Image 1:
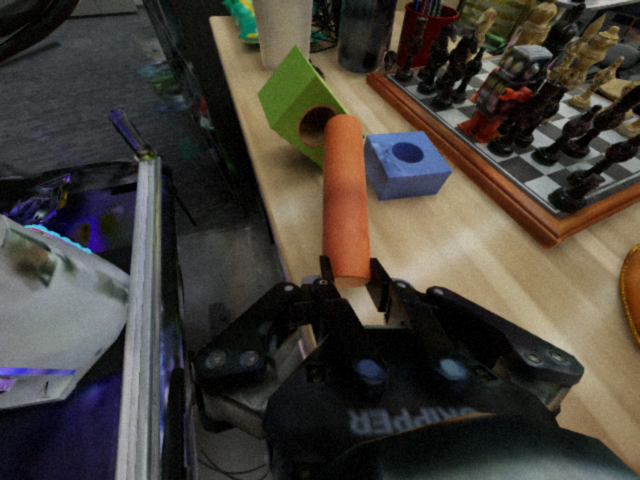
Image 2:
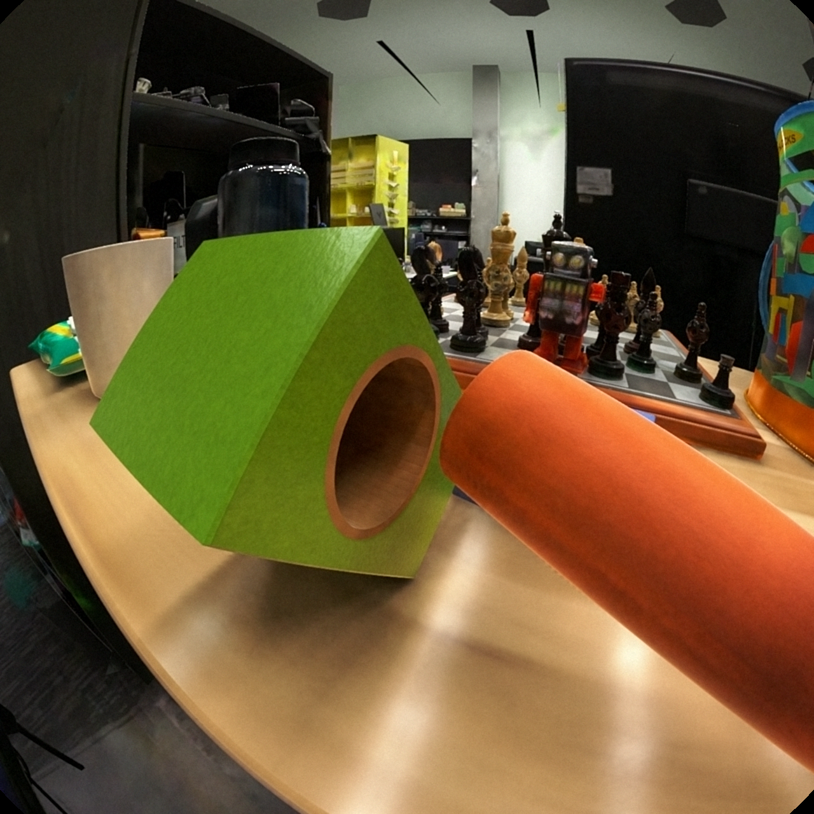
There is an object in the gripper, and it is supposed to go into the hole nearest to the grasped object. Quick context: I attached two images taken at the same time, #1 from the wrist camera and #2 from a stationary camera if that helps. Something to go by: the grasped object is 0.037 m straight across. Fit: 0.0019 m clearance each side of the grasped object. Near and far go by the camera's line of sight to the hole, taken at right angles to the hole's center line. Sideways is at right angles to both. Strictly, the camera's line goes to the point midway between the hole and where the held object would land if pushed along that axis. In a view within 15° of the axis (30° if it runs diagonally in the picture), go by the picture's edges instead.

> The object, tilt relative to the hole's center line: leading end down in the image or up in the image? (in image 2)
up

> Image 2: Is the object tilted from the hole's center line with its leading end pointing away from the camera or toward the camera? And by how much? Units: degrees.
away, 12°

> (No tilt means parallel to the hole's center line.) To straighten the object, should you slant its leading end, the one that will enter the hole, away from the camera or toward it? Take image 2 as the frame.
toward

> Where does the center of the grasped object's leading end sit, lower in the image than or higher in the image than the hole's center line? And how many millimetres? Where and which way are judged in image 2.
higher, 13.1 mm

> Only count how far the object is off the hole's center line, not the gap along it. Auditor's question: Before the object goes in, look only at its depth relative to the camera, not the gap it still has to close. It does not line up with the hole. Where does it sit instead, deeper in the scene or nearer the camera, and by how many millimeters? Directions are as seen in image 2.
Deeper in the scene, 14.6 mm

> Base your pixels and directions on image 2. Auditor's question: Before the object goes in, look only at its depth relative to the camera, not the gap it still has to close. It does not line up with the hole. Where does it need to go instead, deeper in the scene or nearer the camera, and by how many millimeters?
Nearer the camera, 14.6 mm
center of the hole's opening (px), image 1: x=318, y=127
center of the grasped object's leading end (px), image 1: x=342, y=130
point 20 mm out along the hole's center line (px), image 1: x=325, y=139
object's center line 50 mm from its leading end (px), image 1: x=343, y=171
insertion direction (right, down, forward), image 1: [-0.32, -0.81, 0.49]
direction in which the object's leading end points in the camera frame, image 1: [0.02, -0.92, 0.39]
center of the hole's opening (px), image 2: x=393, y=446
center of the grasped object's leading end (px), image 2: x=493, y=418
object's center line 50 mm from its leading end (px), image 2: x=666, y=542
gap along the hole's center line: 16.5 mm
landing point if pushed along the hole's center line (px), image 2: x=434, y=402
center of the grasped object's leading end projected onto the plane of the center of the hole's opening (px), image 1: x=336, y=121
